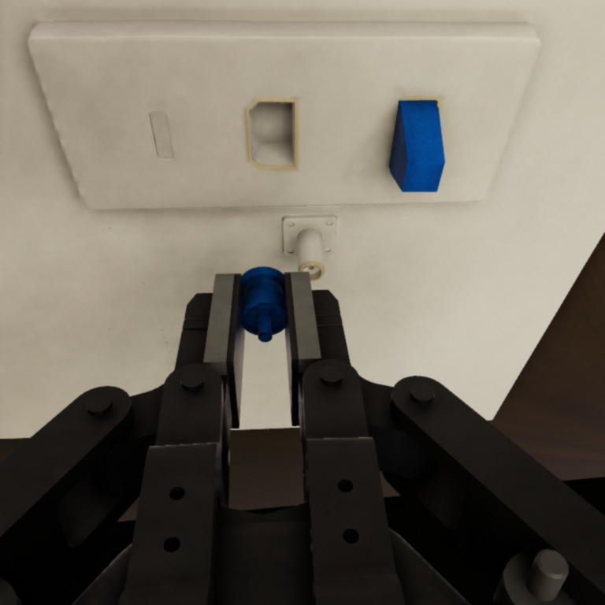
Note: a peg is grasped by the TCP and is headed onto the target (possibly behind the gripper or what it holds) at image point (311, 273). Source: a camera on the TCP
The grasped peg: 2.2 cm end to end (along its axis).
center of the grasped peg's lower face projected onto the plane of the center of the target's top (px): (262, 257)
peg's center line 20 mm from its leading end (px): (264, 333)
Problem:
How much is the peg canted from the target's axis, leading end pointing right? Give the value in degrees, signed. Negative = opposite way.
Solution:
-1
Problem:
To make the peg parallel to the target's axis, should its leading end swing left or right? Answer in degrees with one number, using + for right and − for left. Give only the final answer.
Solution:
1
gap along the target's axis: 0.010 m
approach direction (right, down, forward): [-0.05, -0.78, 0.62]
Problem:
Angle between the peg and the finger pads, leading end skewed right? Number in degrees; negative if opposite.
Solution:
-1
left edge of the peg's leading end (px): (238, 285)
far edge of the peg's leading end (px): (265, 301)
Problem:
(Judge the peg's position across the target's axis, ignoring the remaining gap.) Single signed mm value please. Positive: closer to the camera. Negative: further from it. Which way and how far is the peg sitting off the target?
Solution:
8
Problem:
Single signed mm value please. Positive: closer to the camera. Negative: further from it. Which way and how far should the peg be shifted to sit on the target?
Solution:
-8
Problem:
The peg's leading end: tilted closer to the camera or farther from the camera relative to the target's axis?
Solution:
farther
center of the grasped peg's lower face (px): (263, 283)
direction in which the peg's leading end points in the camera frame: [-0.06, -0.68, 0.73]
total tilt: 9°
